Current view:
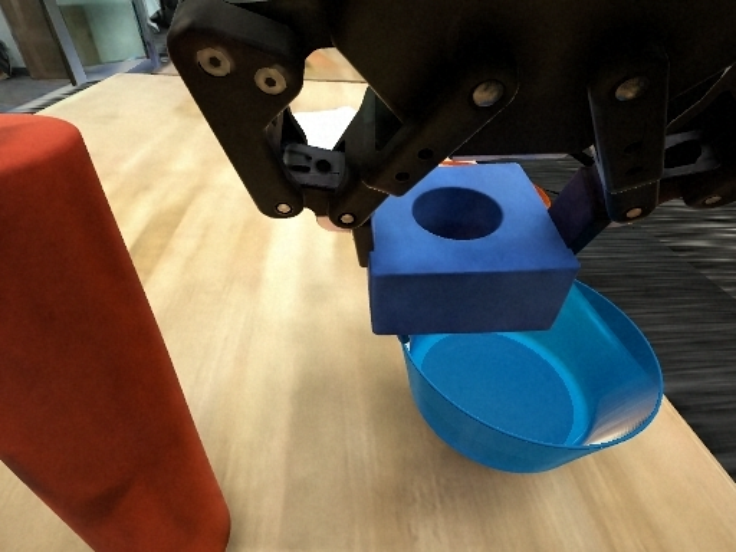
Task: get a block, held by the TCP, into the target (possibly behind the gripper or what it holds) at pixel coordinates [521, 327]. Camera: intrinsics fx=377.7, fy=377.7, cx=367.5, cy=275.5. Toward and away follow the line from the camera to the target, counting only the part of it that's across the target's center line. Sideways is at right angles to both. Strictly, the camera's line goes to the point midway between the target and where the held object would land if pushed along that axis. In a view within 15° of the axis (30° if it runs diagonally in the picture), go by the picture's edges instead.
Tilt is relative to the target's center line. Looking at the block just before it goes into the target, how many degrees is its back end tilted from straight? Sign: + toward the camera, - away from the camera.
+7°
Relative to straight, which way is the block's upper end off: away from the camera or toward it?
Its upper end is off toward the camera.
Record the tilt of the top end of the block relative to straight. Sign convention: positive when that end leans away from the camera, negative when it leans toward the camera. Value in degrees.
-7°
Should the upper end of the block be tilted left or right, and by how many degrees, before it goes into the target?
Right, 2 degrees
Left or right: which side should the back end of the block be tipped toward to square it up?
Right
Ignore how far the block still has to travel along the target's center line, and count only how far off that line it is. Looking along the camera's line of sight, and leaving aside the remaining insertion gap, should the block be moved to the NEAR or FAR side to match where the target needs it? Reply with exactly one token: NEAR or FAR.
NEAR
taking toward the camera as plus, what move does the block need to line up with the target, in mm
+3.2 mm
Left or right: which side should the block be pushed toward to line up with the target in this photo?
right
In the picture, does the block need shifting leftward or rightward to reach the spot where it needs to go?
It needs shifting rightward.
